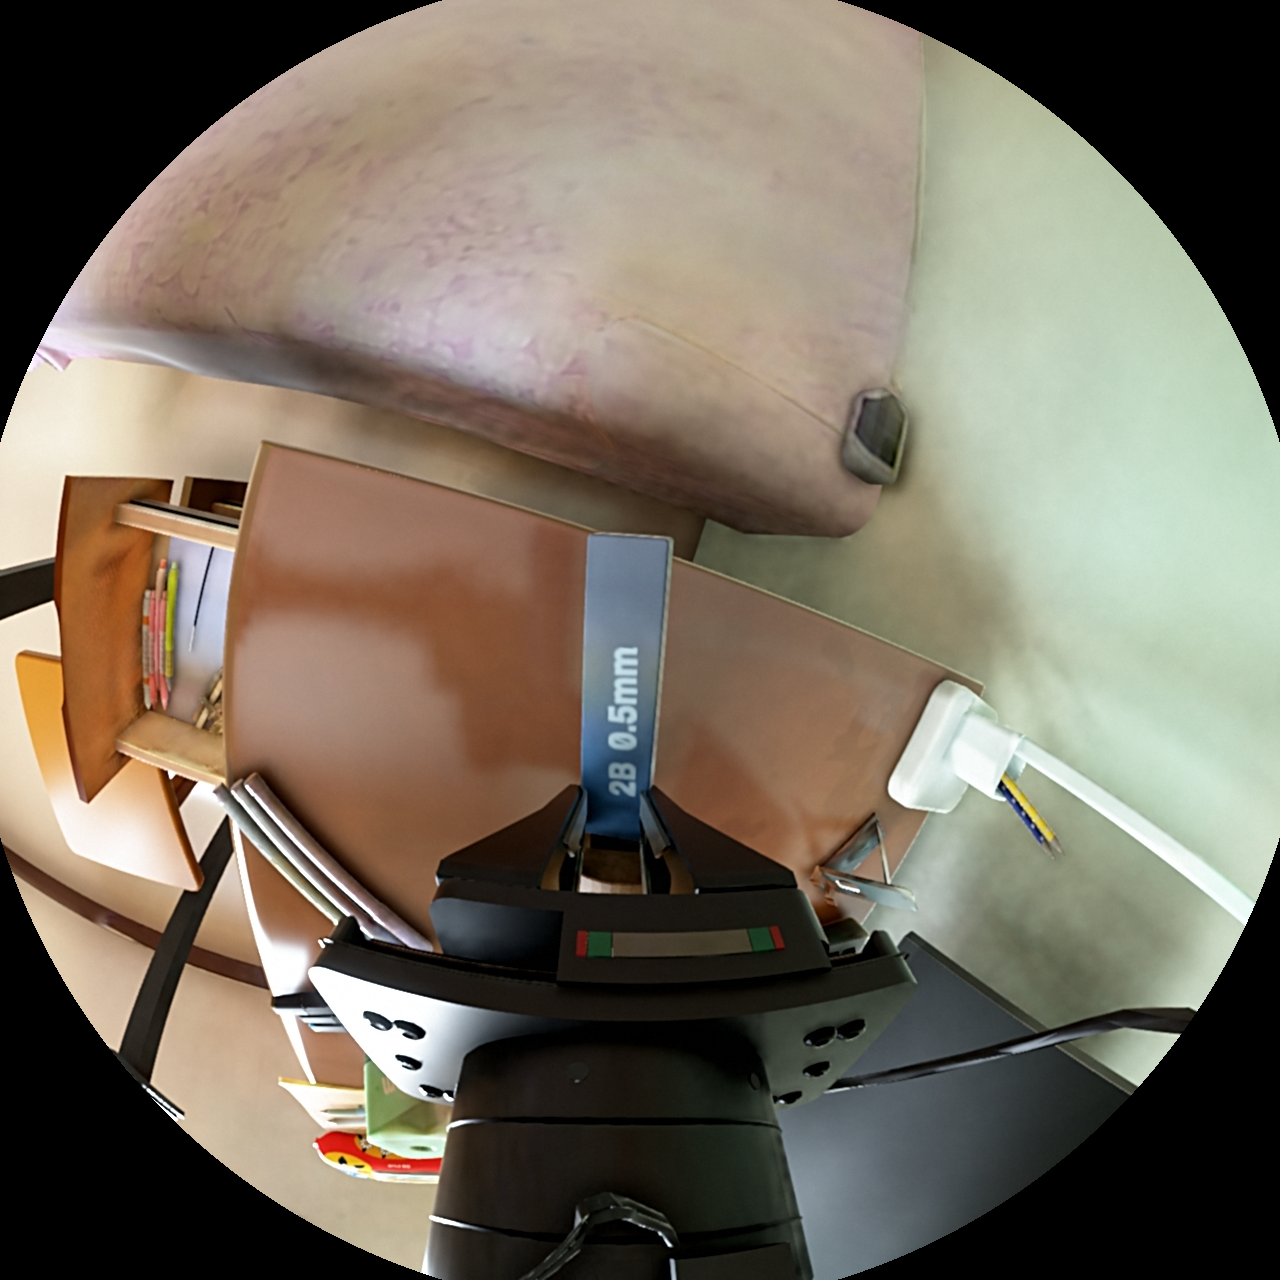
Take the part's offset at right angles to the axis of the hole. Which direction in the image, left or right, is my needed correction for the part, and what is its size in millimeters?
Right, 1.9 mm
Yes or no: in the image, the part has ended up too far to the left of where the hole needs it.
Yes
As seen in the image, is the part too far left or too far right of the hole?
Too far left
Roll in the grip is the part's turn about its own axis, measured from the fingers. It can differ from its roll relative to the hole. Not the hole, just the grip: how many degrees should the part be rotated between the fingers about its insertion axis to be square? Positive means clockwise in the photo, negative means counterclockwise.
-11.7°
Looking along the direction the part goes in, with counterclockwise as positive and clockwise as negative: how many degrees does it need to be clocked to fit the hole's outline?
7.7°
